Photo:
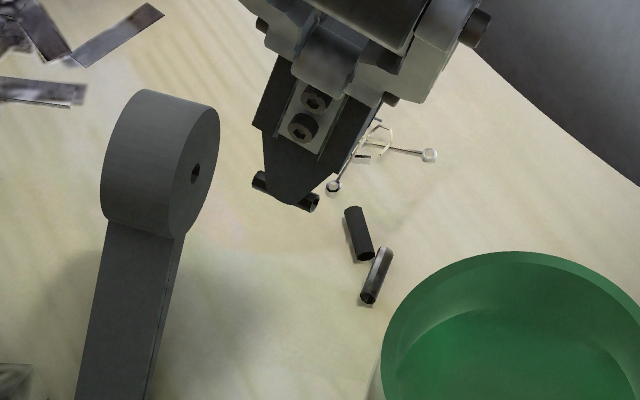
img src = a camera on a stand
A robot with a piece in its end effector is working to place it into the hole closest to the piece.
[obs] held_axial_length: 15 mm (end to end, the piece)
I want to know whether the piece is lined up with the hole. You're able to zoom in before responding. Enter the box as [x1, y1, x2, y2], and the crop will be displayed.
[100, 80, 320, 300]
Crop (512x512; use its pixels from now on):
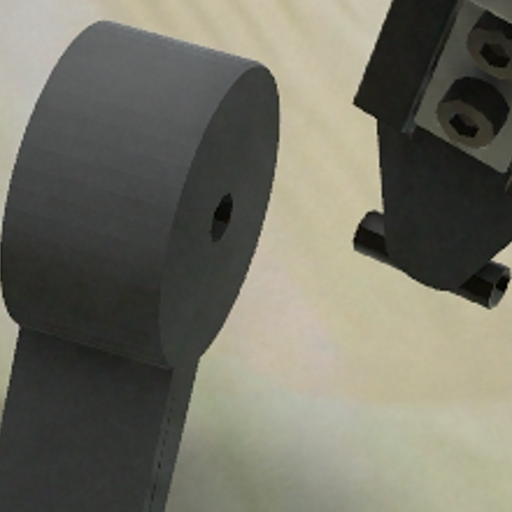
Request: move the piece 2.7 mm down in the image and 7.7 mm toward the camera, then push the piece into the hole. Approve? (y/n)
No. That move goes the wrong way. Tilt the piece's tail end 7° up in the image and 4° away from the camera, pivoting on its leading end. Shift the piece 2.7 mm down in the image and 7.7 mm away from the camera. Then guide it straight in.
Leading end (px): [364, 230]
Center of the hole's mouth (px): [221, 217]
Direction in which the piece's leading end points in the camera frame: [-0.89, -0.38, 0.25]
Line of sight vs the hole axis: 74°
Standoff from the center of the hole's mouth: 16.4 mm
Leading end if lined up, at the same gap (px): [374, 261]
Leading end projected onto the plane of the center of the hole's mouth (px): [208, 185]
